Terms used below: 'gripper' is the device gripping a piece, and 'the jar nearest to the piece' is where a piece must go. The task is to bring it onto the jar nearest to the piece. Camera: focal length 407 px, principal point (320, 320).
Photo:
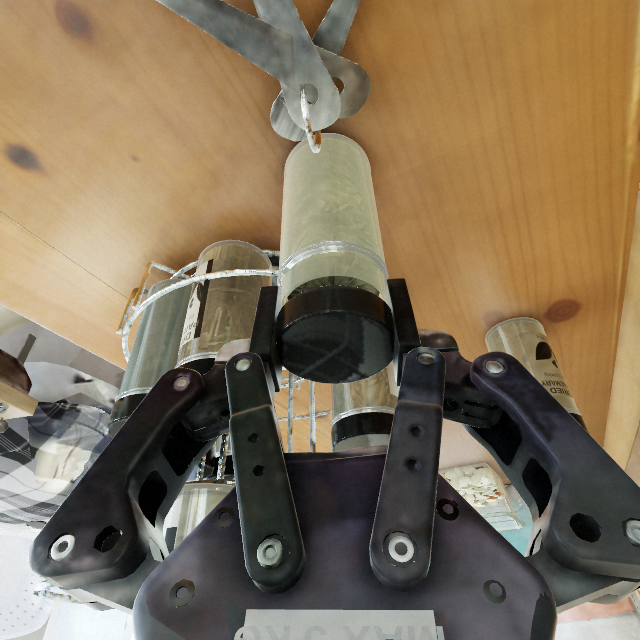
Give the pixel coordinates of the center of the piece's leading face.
(335, 326)

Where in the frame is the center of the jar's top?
(334, 309)

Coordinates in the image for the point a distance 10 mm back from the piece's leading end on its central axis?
(335, 347)

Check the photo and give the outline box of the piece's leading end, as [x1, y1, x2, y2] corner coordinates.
[276, 284, 394, 359]

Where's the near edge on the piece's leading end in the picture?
(332, 284)

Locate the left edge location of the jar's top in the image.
(280, 312)

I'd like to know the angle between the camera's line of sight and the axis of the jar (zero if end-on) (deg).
52

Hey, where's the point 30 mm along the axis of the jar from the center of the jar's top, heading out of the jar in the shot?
(337, 380)

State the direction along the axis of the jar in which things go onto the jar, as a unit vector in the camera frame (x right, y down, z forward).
[-0.02, -0.80, 0.60]

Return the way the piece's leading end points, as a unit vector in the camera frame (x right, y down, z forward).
[0.00, -0.76, 0.65]

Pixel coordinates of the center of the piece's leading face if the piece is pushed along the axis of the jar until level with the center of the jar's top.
(334, 319)

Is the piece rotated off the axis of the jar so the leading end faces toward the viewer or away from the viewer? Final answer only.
Away

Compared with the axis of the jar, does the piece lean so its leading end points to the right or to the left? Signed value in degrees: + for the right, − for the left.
1

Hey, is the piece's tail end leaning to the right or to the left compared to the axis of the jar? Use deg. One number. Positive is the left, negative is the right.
1

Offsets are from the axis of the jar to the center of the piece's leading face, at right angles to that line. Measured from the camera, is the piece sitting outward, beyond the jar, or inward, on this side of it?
Outward

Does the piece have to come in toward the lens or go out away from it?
in

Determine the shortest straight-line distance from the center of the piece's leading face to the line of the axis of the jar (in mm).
6
